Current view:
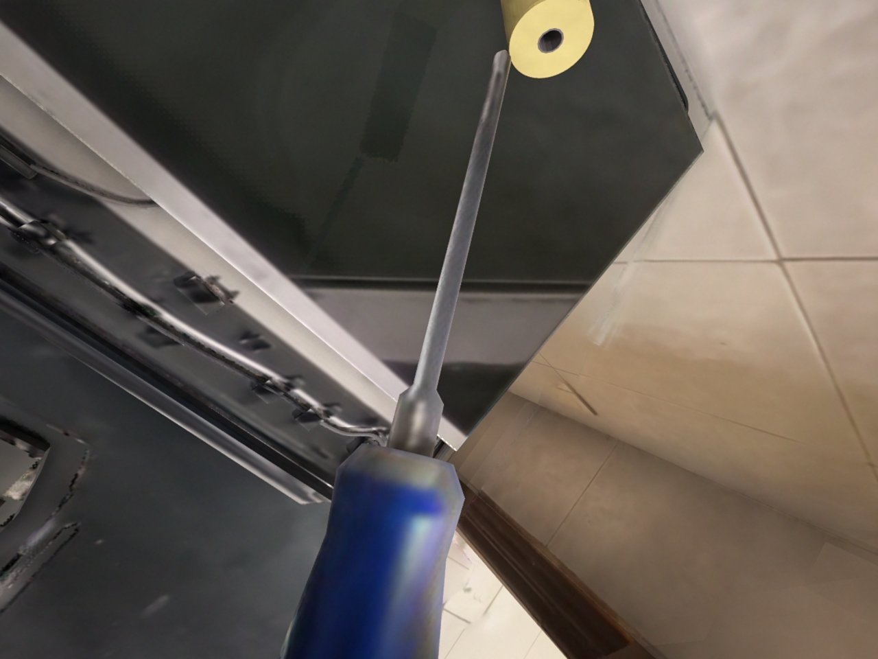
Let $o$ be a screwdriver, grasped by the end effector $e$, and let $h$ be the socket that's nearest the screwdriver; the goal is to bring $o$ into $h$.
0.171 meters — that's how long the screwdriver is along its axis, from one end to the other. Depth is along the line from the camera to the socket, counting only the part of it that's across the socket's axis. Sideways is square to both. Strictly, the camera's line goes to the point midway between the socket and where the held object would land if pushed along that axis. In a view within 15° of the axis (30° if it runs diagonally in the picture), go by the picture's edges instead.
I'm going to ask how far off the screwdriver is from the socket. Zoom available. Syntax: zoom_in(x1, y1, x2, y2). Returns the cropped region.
zoom_in(400, 0, 580, 180)
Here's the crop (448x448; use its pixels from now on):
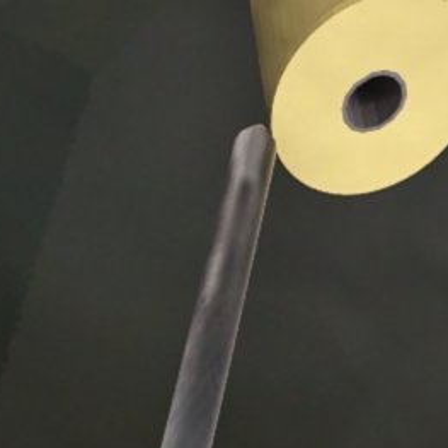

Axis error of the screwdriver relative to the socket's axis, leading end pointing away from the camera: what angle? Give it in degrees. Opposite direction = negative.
6
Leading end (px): [260, 124]
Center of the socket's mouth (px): [373, 102]
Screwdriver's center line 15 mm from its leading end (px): [232, 251]
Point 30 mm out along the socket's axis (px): [430, 381]
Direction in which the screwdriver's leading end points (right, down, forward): [0.20, -0.92, 0.34]

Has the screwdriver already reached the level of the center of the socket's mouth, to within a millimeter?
Yes
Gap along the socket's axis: 1 mm
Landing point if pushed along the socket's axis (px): [259, 117]
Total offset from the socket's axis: 10 mm
